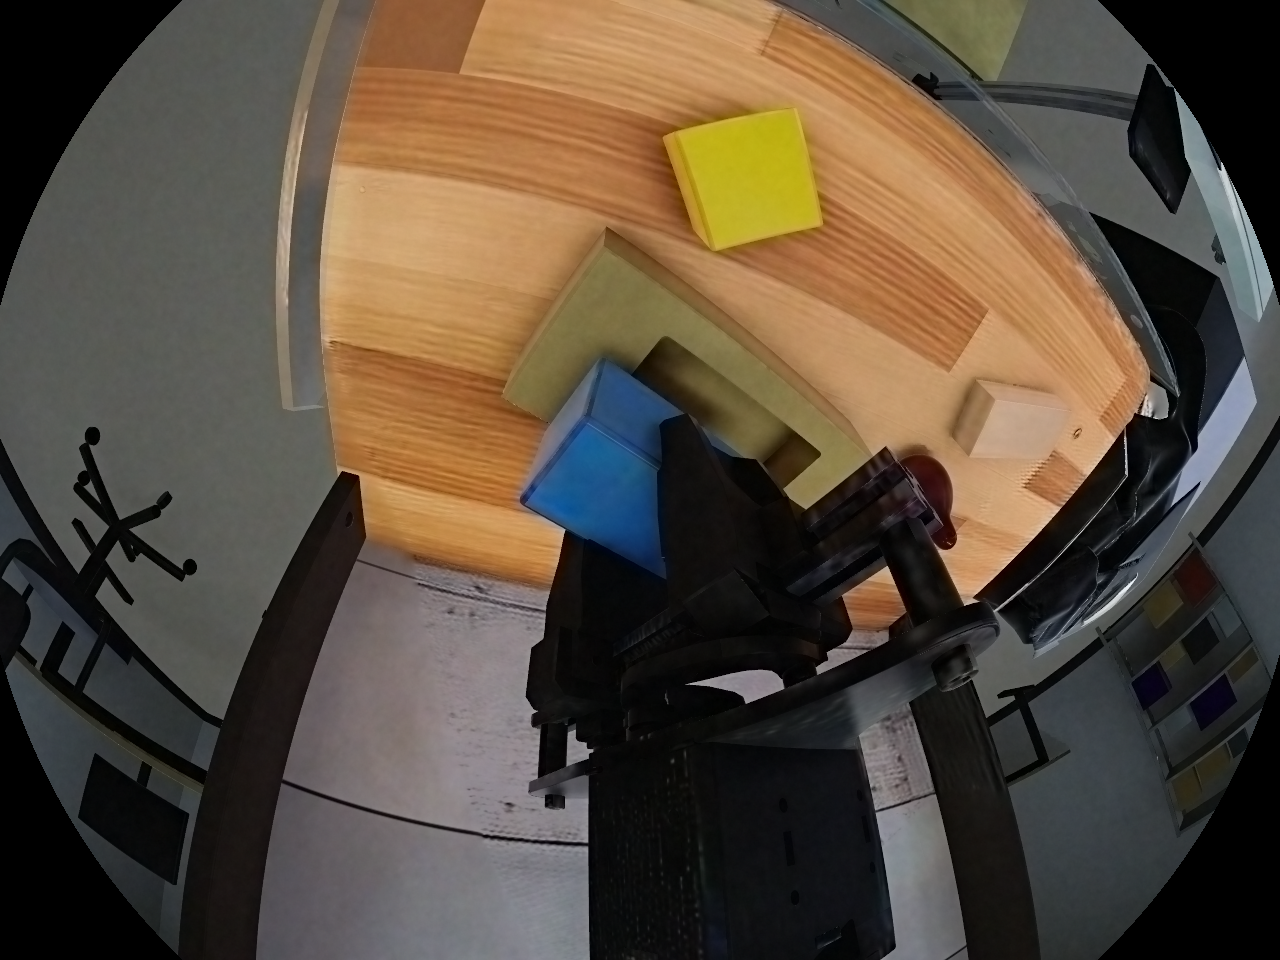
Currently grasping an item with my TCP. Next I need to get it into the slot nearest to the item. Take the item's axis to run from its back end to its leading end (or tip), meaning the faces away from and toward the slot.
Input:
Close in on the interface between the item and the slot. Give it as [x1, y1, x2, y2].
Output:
[330, 130, 820, 620]
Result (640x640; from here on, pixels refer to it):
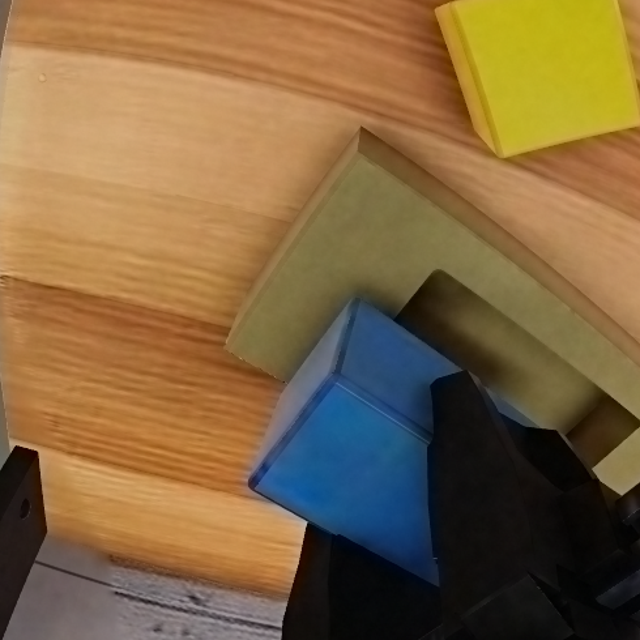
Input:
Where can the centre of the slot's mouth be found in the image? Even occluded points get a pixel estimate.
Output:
[506, 401]
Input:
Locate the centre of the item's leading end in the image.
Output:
[437, 427]
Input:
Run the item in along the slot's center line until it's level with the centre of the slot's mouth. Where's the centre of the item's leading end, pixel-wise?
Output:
[434, 403]
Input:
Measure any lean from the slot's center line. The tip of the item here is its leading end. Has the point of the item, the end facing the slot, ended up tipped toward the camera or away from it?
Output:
Away from it
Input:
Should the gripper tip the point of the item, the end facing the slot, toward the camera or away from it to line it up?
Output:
Toward the camera
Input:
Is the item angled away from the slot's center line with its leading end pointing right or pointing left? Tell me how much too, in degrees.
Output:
5° right
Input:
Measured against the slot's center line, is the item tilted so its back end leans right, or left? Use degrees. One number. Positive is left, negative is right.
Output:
5
